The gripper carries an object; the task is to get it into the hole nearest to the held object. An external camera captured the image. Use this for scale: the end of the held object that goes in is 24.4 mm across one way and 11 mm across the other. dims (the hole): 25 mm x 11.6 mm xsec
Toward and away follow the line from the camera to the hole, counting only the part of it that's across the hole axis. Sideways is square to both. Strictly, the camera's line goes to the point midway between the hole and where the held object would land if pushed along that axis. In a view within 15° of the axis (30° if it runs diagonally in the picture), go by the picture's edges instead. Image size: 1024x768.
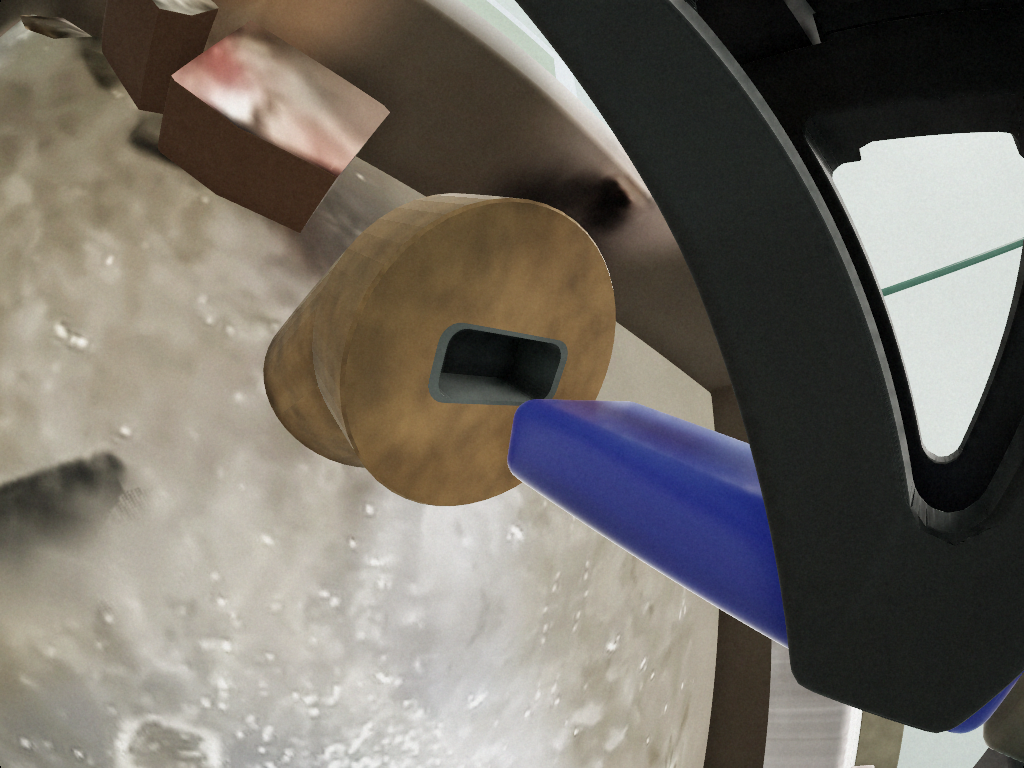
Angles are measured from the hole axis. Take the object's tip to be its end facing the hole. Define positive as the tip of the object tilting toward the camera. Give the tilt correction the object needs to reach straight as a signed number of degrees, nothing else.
8

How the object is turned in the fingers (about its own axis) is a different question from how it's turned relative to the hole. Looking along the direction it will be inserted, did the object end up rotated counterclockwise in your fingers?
No

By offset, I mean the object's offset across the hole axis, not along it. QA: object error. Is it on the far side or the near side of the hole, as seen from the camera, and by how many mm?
Far side, 1 mm

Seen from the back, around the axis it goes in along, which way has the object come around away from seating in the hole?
Counterclockwise

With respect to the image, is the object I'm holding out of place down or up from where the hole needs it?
down

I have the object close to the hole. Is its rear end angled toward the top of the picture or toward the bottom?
Top
